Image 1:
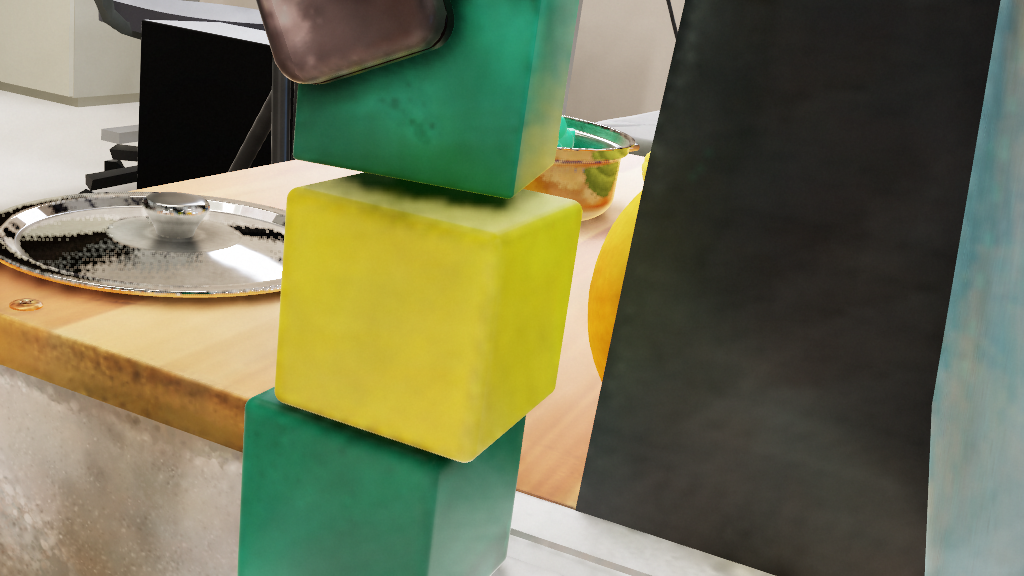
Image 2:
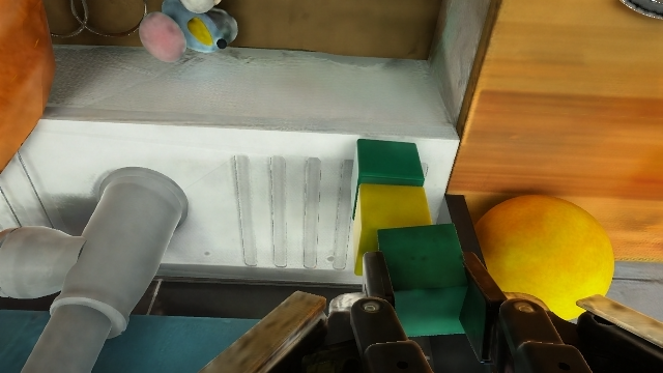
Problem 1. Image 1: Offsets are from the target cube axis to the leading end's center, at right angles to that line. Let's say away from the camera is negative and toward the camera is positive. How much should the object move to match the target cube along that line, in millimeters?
+10.1 mm
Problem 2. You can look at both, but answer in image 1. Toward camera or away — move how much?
10.1 mm toward the camera.
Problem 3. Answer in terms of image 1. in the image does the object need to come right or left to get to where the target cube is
right
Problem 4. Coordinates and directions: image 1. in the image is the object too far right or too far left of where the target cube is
too far left
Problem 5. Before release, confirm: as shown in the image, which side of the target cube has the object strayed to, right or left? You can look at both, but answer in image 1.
Left
